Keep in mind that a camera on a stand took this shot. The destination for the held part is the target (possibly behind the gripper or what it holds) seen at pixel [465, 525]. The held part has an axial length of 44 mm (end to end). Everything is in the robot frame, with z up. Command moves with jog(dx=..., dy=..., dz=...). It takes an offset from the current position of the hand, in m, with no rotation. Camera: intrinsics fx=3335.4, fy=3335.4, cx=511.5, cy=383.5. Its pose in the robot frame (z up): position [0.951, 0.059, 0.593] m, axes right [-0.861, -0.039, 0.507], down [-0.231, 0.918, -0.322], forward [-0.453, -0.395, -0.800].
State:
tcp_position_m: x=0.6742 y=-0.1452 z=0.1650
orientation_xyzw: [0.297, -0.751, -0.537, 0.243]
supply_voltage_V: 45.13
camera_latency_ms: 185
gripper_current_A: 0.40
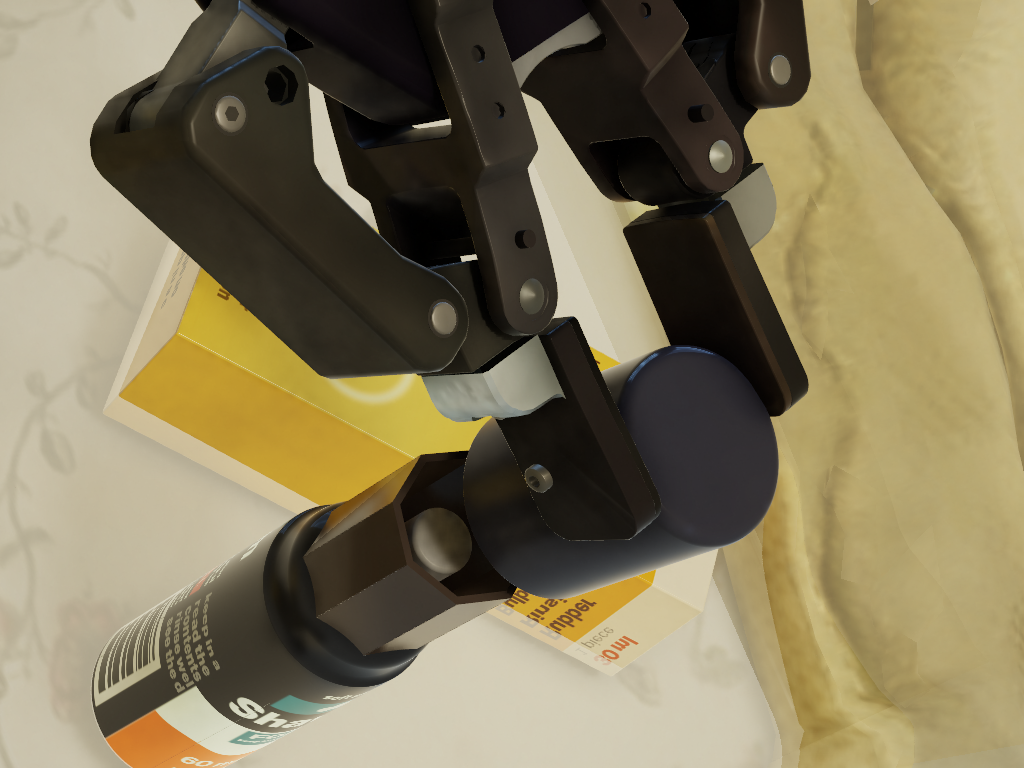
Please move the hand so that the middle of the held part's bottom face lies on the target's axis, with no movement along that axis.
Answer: jog(dx=0.0123, dy=0.0058, dz=0.0000)

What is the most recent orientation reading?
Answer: [0.297, -0.751, -0.537, 0.243]
